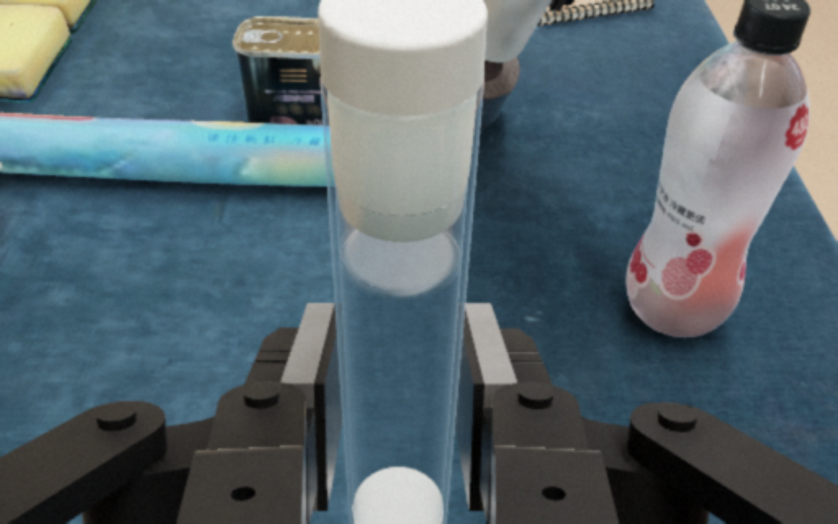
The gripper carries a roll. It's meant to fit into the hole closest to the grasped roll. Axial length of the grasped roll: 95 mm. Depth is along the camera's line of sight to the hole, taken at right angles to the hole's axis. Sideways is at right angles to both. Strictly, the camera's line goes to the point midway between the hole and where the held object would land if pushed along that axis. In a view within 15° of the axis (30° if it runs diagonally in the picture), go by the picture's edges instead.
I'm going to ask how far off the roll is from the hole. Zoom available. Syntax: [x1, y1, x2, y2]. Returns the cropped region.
[400, 0, 570, 170]
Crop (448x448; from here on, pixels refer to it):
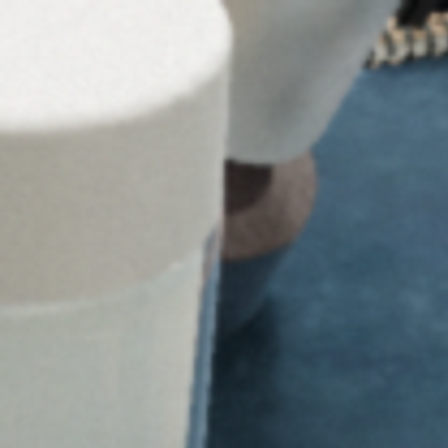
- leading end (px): (249, 96)
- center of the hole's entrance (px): (194, 151)
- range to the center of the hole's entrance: 66.8 cm
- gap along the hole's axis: 29.7 mm
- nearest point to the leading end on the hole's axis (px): (228, 84)
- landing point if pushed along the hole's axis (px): (215, 163)
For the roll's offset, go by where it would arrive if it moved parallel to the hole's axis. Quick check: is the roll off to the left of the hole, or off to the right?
It's off to the right.
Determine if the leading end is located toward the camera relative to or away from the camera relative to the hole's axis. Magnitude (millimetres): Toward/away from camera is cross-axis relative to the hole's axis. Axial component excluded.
0.2 mm toward
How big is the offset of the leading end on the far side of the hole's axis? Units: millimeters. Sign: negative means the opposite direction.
-0.2
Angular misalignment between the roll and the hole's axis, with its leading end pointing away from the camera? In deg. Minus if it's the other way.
7
